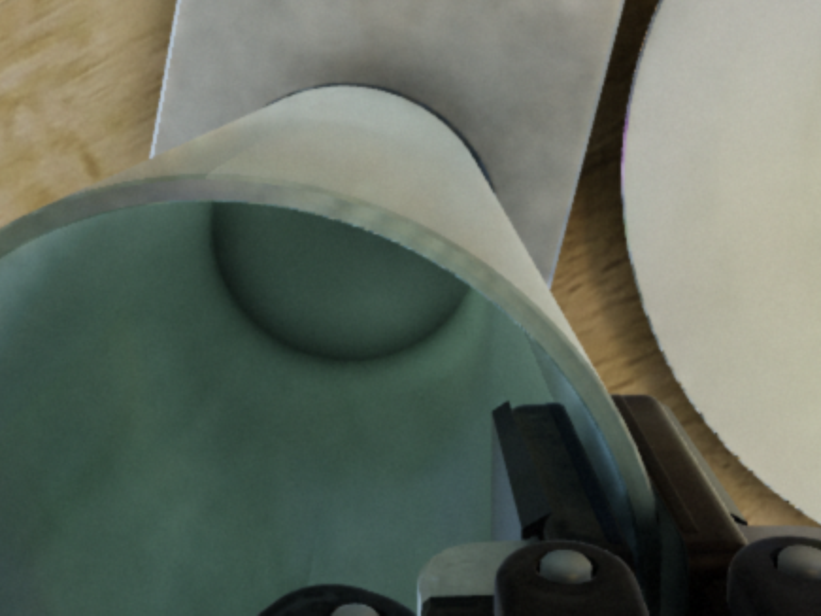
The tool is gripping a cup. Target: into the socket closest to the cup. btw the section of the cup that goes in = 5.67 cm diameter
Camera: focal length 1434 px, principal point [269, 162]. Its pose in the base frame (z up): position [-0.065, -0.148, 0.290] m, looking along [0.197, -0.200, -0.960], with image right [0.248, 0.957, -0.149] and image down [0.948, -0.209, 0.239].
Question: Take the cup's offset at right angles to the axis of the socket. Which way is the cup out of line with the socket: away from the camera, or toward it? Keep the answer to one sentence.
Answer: It is out of line toward the camera.
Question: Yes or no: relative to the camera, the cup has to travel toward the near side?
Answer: No
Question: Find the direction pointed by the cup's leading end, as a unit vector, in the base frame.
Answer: [-0.01, 0.00, -1.00]
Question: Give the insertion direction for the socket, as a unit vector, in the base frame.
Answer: [0.00, 0.00, -1.00]
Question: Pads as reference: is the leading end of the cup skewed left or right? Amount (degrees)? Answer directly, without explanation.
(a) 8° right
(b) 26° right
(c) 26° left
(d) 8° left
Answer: a
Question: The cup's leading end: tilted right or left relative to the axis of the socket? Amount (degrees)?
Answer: 0°
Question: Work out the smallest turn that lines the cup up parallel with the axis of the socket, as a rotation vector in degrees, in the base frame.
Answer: [0, 0, 0]
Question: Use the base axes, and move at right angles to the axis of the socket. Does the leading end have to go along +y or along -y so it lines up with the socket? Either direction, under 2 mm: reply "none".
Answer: none
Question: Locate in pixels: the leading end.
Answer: [346, 228]
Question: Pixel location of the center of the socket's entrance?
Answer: [348, 231]
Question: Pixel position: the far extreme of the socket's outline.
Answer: [302, 364]
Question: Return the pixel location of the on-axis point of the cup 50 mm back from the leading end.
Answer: [315, 323]
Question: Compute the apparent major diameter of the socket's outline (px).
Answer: 303 px
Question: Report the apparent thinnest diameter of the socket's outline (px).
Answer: 287 px
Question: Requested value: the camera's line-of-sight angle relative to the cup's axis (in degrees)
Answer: 18°
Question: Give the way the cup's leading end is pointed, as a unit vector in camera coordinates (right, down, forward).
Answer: [0.15, -0.25, 0.96]
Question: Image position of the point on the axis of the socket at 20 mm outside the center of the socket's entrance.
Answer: [337, 263]
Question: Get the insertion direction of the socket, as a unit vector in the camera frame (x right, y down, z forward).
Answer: [0.15, -0.24, 0.96]
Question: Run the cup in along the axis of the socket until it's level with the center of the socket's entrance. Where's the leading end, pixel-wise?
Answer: [350, 218]
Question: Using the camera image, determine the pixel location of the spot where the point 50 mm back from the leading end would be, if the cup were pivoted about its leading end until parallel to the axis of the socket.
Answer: [314, 320]
